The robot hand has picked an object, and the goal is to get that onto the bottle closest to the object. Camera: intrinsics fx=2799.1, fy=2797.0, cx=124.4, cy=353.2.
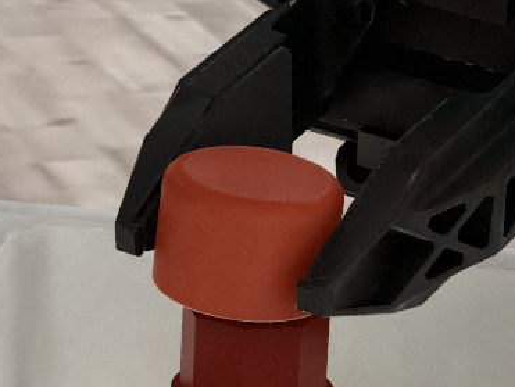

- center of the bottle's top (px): (255, 304)
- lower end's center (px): (241, 285)
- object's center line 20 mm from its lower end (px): (255, 175)
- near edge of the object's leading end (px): (239, 321)
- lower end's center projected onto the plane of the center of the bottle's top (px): (240, 304)
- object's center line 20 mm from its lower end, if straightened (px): (246, 172)
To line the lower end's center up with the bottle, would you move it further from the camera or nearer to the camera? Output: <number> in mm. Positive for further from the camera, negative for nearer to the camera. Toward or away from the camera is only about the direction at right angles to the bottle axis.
0.3
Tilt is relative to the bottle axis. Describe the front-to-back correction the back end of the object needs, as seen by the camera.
Leaning away from the camera
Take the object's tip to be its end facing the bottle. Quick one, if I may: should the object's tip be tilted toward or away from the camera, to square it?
Toward
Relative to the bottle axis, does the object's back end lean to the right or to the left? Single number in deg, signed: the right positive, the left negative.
4.2
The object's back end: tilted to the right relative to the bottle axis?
yes
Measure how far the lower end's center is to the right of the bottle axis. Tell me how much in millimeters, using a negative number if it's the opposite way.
-2.5
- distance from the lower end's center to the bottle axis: 2.5 mm
